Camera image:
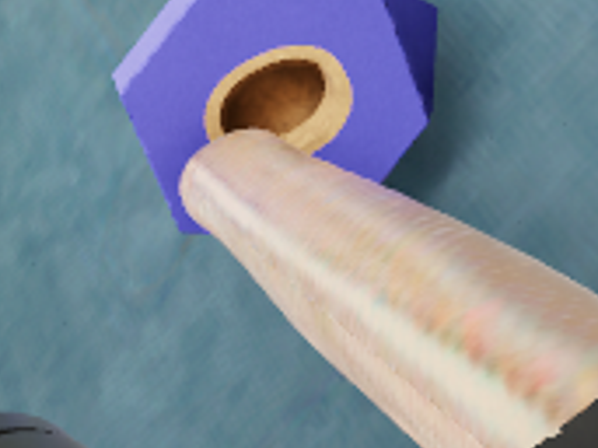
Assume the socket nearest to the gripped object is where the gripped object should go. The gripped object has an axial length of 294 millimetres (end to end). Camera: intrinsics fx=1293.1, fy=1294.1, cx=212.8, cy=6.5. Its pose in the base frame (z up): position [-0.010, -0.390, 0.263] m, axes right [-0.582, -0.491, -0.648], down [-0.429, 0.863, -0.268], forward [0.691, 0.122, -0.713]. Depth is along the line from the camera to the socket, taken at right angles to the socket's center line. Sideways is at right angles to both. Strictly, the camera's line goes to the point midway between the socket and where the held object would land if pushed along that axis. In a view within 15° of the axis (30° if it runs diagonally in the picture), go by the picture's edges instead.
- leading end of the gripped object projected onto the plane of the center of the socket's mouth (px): [233, 172]
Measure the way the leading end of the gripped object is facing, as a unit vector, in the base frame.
[0.77, 0.20, -0.60]
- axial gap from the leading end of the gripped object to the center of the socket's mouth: 4.1 mm
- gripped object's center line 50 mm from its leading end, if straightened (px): [284, 270]
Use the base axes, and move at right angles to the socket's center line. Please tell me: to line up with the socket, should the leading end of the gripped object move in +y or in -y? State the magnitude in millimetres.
-y, 18.5 mm
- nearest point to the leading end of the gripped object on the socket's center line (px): [282, 114]
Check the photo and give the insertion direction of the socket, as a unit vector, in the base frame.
[0.86, 0.00, -0.51]
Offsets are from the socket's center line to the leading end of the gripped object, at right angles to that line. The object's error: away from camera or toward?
Away from the camera.
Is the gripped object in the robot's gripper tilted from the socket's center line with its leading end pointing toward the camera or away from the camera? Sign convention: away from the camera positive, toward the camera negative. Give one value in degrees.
12
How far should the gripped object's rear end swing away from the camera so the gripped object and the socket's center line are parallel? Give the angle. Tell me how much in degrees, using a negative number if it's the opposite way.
12
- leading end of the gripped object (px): [236, 178]
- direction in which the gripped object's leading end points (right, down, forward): [-0.16, 0.00, 0.99]
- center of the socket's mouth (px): [278, 108]
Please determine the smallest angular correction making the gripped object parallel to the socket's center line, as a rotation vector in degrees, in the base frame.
[-6, -7, -10]
